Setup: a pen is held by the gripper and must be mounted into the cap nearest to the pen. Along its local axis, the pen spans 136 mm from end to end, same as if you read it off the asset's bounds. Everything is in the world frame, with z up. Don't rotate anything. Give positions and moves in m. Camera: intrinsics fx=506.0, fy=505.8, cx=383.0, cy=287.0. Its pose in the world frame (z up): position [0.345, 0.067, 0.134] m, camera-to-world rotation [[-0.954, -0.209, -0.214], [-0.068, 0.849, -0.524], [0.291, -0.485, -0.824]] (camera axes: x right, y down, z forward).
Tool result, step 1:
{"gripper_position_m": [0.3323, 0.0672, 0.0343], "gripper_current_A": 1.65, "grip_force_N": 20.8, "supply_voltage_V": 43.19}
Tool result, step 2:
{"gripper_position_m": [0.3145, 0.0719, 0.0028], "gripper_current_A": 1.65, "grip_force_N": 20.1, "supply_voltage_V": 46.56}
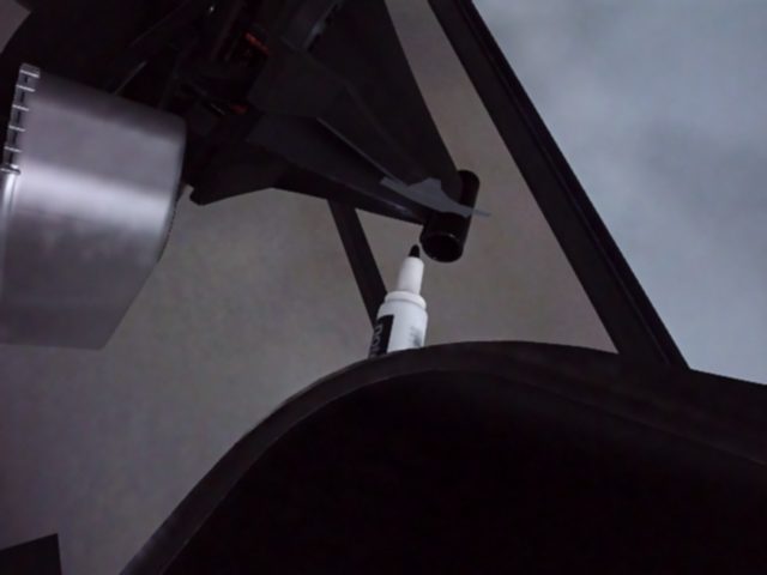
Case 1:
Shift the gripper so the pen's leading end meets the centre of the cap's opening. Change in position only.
[-0.0086, -0.0005, 0.0014]
